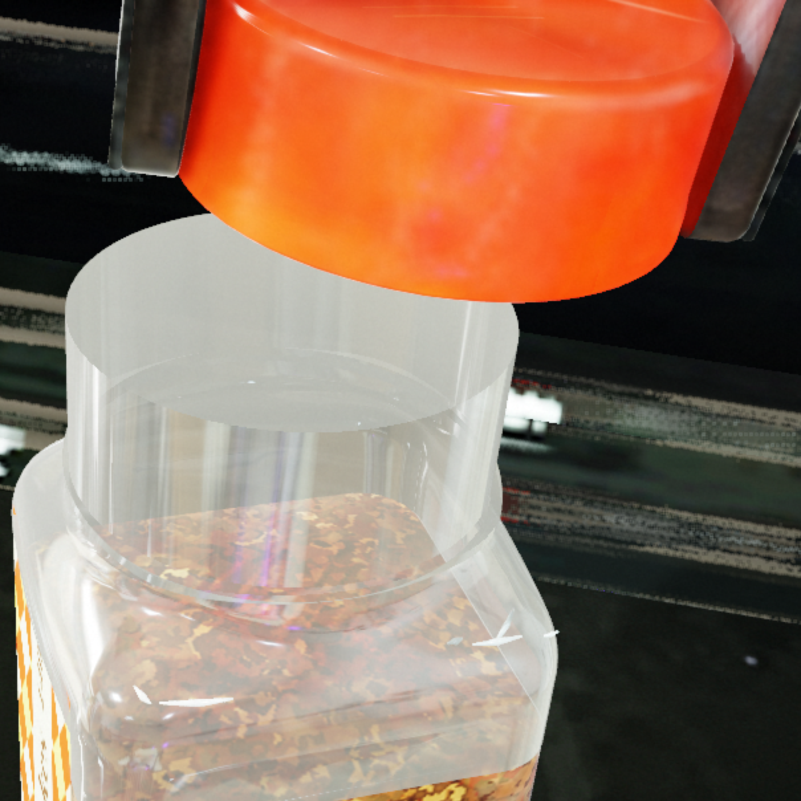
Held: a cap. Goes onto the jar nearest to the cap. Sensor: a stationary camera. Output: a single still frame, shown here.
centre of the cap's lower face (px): [424, 177]
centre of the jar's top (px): [293, 307]
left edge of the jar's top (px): [67, 285]
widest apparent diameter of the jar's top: 455 px
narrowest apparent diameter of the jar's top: 219 px
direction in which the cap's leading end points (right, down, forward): [-0.15, 0.80, 0.58]
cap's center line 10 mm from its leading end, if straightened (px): [435, 89]
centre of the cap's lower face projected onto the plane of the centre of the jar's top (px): [410, 295]
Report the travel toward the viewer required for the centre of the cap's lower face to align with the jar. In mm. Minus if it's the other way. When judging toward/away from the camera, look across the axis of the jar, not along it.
5.4
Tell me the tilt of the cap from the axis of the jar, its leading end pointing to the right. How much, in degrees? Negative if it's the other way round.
-4.6
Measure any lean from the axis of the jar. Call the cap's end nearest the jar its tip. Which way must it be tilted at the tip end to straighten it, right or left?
right
